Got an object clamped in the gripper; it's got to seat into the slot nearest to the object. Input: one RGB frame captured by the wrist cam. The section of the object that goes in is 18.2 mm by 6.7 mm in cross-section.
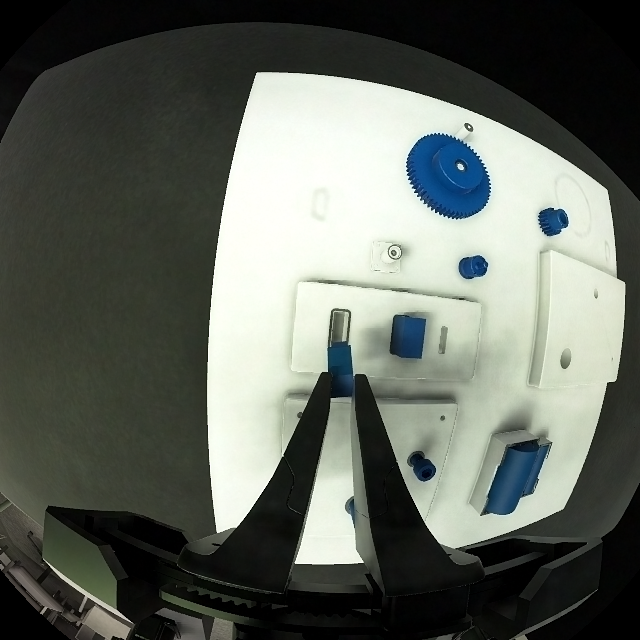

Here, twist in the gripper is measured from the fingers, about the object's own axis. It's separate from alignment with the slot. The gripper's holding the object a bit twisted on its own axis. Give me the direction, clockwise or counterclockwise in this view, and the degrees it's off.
Counterclockwise, 10°

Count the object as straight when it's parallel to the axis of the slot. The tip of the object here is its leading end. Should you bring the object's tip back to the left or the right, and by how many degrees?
The left, 7°

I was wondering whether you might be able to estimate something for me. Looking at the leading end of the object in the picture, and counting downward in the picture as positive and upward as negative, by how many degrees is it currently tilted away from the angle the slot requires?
-12°

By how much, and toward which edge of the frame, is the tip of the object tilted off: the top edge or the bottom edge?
12° toward the top edge

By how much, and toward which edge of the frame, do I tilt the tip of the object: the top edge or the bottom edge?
12° toward the bottom edge

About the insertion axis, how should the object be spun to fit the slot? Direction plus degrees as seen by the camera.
CW 12°

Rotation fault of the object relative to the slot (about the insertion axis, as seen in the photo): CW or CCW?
CCW

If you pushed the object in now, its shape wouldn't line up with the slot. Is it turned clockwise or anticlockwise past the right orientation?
It's turned anticlockwise past it.

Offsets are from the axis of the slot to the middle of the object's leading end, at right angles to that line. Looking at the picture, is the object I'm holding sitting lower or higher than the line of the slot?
lower

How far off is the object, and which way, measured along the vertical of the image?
11.8 mm toward the bottom

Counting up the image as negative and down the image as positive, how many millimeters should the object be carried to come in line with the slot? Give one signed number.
-11.8 mm

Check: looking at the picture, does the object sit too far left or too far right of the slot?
Too far left

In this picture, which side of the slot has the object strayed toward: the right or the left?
It has strayed toward the left.
